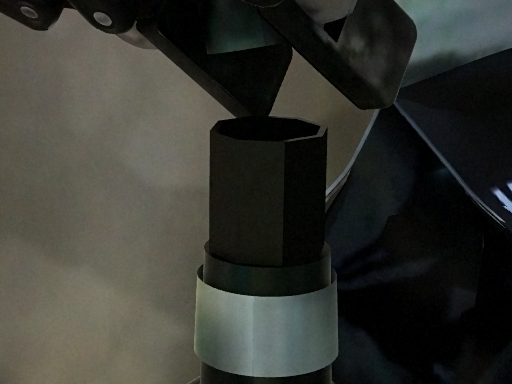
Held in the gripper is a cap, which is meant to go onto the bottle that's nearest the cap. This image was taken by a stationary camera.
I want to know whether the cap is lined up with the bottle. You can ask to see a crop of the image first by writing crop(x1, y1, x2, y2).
crop(160, 0, 420, 260)
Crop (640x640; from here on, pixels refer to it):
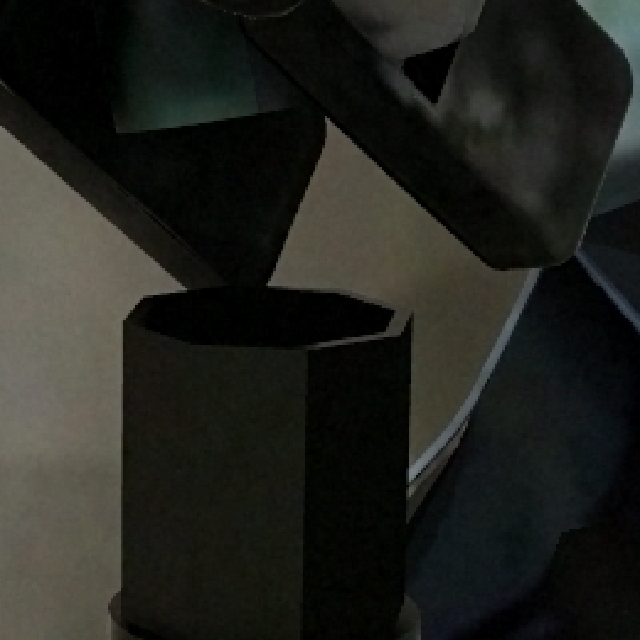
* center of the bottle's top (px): (269,315)
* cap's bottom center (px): (293,100)
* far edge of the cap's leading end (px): (297,93)
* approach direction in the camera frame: [-0.01, 0.96, 0.27]

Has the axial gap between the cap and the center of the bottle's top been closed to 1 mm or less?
no
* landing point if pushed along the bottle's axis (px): (289,308)

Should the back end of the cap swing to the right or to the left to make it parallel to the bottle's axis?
right

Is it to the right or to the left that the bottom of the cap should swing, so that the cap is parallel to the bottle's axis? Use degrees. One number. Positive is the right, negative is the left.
-11

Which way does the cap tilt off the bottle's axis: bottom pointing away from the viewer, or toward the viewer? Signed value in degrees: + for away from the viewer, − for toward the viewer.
-7

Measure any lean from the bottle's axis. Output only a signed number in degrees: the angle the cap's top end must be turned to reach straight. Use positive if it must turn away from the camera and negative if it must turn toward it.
-7

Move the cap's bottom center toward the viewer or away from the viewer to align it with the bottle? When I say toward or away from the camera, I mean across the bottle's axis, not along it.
toward
